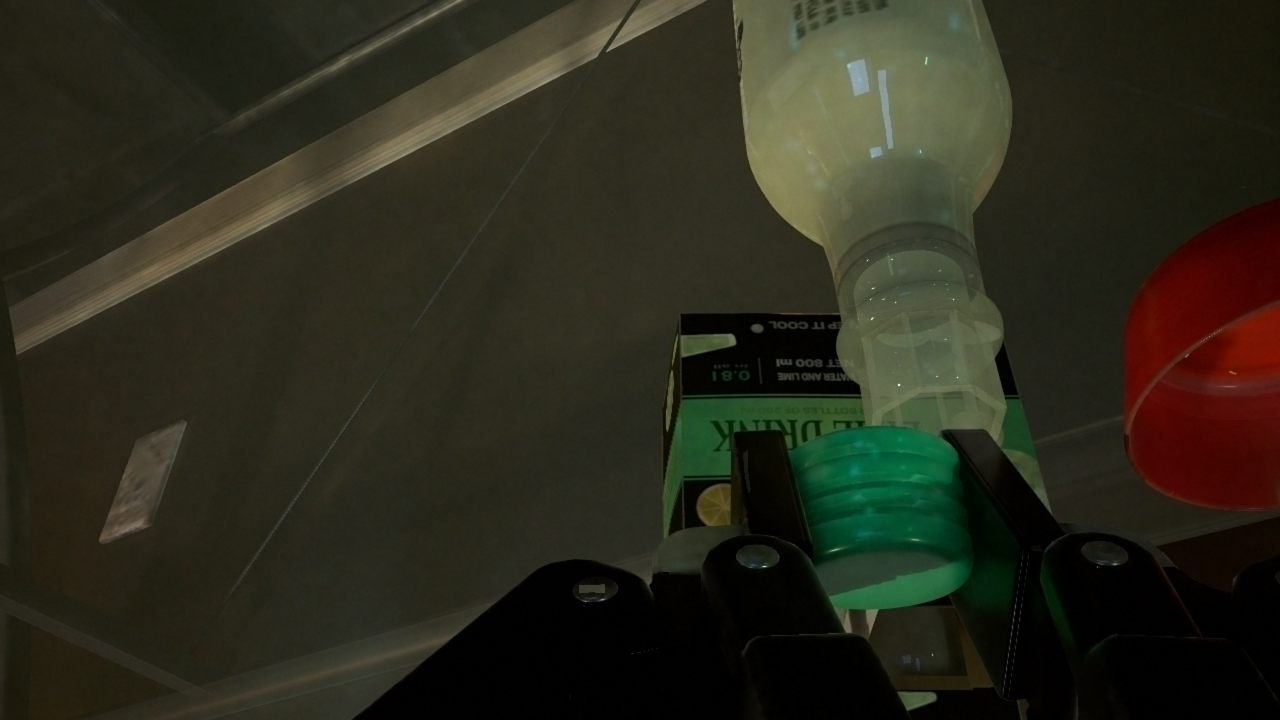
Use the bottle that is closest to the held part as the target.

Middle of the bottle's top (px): (936, 426)
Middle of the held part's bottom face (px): (867, 464)
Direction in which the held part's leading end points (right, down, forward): [0.01, -0.85, 0.52]
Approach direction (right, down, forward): [0.01, -0.77, 0.64]
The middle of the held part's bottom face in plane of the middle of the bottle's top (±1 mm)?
No
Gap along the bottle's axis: 6.4 mm
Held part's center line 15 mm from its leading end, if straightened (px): (880, 557)
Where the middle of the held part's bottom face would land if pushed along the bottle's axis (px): (861, 428)
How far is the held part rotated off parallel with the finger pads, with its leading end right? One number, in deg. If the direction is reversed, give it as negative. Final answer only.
0
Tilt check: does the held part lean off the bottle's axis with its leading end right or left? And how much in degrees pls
Right, 2 degrees
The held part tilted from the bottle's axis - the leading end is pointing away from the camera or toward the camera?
Toward
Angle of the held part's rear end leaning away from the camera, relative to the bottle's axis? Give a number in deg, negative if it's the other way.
+8
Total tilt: 8 degrees
